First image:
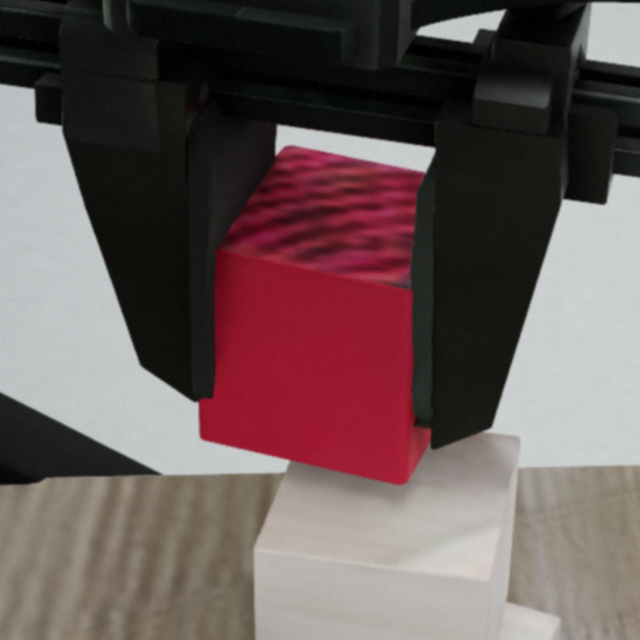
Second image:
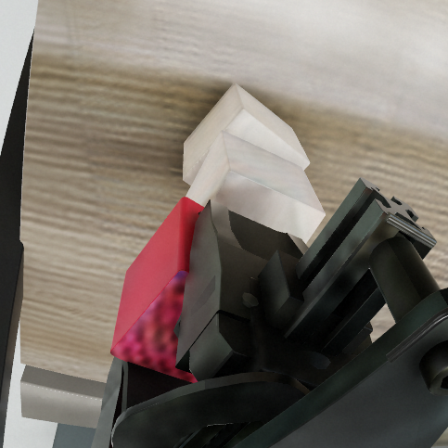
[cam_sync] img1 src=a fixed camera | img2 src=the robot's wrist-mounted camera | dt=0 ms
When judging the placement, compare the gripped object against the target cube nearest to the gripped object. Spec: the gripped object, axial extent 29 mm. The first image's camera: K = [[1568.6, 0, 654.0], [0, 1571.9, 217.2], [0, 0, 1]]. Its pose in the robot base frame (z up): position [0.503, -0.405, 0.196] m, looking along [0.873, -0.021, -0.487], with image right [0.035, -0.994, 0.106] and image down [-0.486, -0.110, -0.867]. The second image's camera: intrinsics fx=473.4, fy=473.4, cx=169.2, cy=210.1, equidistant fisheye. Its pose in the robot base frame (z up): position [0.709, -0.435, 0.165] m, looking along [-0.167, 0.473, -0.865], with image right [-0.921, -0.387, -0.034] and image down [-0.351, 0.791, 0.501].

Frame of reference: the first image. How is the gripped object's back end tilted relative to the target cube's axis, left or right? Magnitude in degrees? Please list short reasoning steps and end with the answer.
Leading end at [341, 400]
20 mm back along its center line: [344, 276]
If it were straight, that would be at [343, 275]
The difference has a component of 0.9 px right
At about 7.83 px/mm, that's 0.9 / 7.83 = 0.1 mm
Its back end leans asin(0.1 / 20) = 0° that way
So: 0°
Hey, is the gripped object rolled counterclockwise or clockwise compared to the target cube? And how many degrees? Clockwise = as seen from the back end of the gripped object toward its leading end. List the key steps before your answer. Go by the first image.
Across its leading end, its midline runs from [243, 378] to [441, 422]
Matched to the target cube, that would run from [238, 387] to [445, 413]
So it's rolled about 8° clockwise
So: 8° clockwise
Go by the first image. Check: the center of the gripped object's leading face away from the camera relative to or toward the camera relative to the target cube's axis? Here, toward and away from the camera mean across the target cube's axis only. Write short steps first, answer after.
The first image: leading end at [341, 400], target cube at [395, 487]
The second image: leading end at [199, 262], target cube at [252, 238]
Let g be the gap along the axis, d the offset away from the first image's camera, and s the offset to the right in the first image
s ≈ -7.3 mm
In the first image it looks 11.6 mm out along the axis: 0.77 g + 0.64 d + 0.01 s = 11.6
In the second image it looks -14.6 mm across the axis (right is positive): -0.89 d + 0.46 s = -14.6
Solving: g = 4.7 mm, d = 12.6 mm
So: Away
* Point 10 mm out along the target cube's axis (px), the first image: [397, 426]
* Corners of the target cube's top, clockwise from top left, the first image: [310, 407], [522, 433], [491, 577], [250, 548]
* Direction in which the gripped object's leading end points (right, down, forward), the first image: [-0.11, 0.87, 0.49]
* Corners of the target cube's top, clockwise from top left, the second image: [229, 170], [327, 215], [270, 296], [177, 261]
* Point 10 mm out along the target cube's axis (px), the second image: [256, 261]
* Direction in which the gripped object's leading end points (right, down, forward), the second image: [0.03, -0.50, 0.87]
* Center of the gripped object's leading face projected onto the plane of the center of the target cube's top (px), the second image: [199, 251]
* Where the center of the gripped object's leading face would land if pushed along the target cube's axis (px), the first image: [341, 428]
